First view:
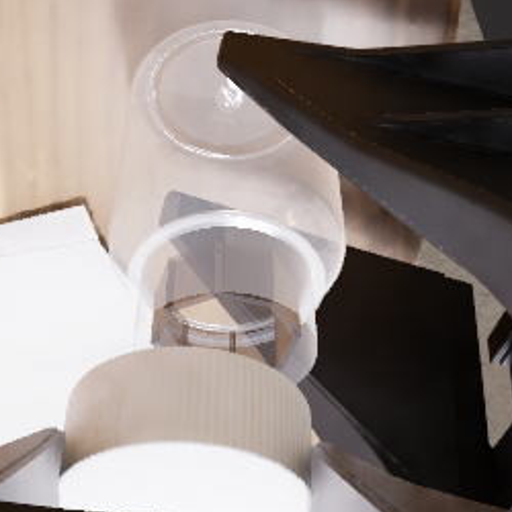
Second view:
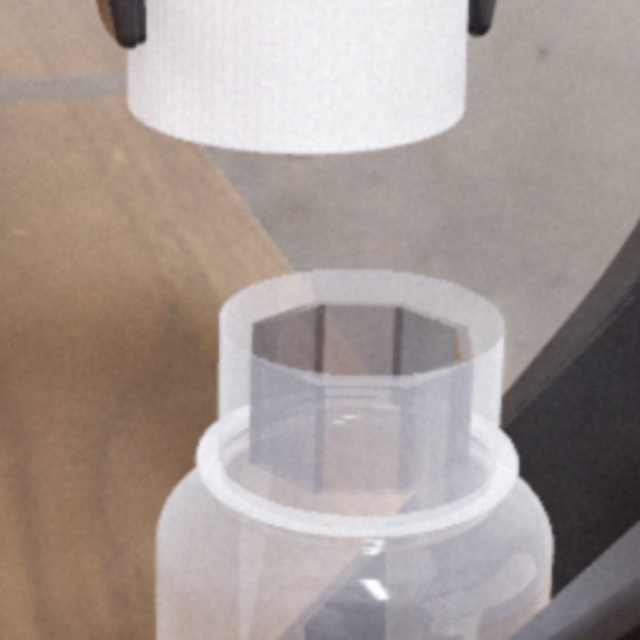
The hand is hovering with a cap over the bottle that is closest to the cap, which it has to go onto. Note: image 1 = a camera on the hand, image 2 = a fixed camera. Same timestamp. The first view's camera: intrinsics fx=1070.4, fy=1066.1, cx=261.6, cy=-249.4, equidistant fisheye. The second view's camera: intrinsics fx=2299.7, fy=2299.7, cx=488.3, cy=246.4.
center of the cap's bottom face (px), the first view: (188, 420)
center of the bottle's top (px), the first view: (224, 340)
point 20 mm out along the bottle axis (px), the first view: (223, 428)
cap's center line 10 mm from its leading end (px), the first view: (186, 470)
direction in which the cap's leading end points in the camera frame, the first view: [-0.01, -0.29, 0.96]
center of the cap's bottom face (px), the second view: (297, 104)
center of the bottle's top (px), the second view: (361, 341)
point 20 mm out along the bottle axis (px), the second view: (365, 171)
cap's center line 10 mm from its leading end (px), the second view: (298, 16)
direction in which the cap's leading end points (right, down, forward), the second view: [-0.04, 0.94, 0.34]
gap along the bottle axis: 25.2 mm
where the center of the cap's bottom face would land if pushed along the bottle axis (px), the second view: (294, 315)
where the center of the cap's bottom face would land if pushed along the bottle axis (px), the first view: (194, 306)
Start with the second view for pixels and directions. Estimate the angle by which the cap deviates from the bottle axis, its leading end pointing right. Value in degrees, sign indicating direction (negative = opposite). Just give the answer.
0.0
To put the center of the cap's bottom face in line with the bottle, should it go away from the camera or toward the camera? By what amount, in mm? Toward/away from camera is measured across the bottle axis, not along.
7.3 mm toward
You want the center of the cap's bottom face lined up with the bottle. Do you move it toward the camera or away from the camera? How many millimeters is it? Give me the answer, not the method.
7.3 mm toward
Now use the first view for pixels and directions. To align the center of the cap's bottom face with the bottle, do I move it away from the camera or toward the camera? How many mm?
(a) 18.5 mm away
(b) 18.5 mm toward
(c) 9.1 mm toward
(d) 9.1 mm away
d
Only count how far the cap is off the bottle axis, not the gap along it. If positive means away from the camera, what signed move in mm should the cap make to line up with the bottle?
+9.1 mm
